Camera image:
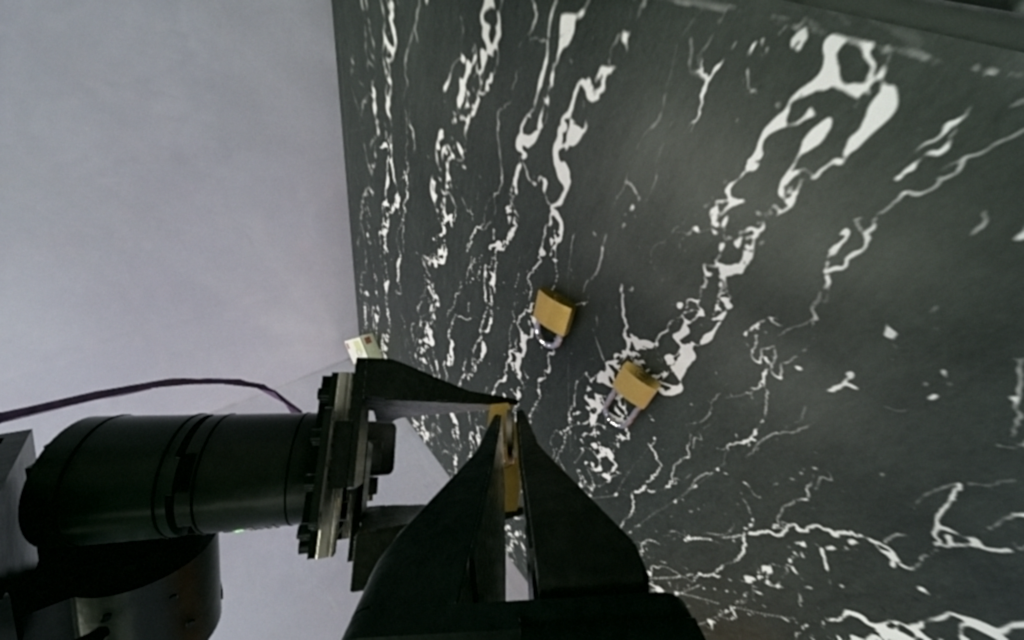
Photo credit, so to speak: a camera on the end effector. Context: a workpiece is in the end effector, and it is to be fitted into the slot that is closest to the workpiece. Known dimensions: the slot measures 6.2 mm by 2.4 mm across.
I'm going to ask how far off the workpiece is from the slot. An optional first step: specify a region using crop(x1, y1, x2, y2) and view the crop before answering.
crop(460, 410, 560, 510)
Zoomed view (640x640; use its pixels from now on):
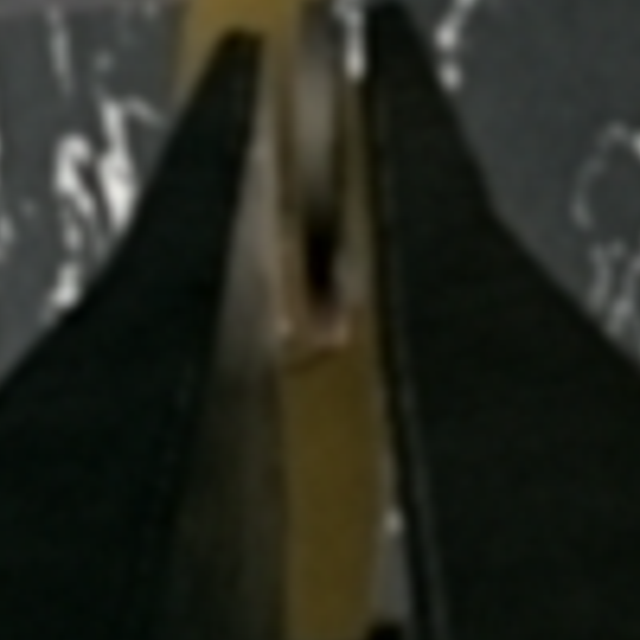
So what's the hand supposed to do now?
Tilt the workpiece's tail end 9° toward the bottom of the picture, pivoting on its leading end. Shift the workpiece 5 mm to the left. Then slide it straight in.
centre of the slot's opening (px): (276, 287)
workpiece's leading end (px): (348, 280)
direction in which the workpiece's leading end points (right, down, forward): [0.05, 0.52, 0.85]
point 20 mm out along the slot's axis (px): (253, 281)
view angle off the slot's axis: 4°
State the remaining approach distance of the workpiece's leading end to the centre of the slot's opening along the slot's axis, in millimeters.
Can't tell exactly when looking along the axis: roughly 0 to 7 mm. A side view would settle it.
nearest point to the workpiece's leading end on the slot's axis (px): (272, 286)
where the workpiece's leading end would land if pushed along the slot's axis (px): (350, 281)
